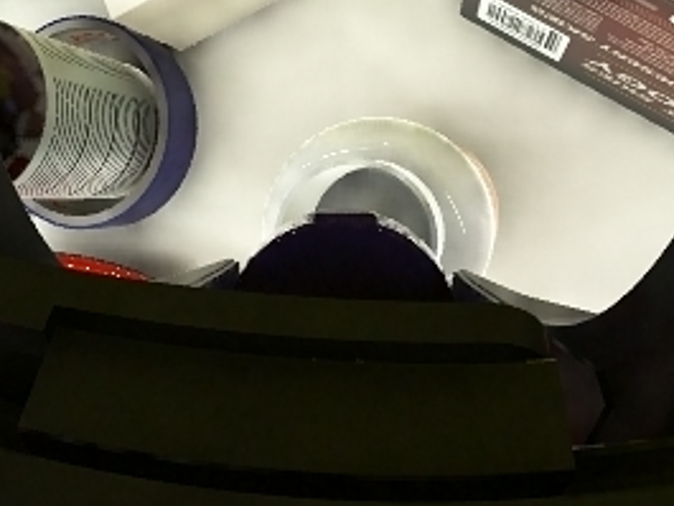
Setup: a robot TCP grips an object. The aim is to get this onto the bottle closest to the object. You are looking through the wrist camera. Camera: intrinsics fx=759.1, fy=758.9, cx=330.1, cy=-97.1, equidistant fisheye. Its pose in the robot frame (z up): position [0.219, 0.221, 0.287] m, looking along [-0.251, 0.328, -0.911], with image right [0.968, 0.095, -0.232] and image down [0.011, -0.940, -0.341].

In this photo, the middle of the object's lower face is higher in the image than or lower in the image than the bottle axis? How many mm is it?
15.3 mm lower

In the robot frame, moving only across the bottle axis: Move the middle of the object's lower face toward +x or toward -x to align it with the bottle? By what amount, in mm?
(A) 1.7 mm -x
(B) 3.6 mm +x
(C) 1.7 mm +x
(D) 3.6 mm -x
A

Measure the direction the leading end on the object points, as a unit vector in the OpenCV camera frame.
[0.03, 0.27, 0.96]

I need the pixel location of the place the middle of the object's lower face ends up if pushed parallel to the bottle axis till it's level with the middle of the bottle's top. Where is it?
(355, 301)

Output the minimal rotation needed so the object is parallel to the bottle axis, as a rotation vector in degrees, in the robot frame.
[-3, -12, 0]

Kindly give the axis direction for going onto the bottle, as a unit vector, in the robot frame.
[0.00, 0.00, -1.00]

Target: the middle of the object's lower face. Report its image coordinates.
(342, 311)

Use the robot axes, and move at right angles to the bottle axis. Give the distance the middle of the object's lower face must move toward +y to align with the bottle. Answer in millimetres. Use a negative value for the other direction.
15.2

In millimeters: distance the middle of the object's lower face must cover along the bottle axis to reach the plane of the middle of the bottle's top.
Hard to tell from nearly end-on: probably 3 to 22 mm. A side view would settle it.

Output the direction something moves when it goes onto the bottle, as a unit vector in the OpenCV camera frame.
[0.23, 0.34, 0.91]

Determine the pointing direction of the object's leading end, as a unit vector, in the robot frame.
[-0.21, 0.06, -0.98]

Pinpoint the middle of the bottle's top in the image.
(354, 239)
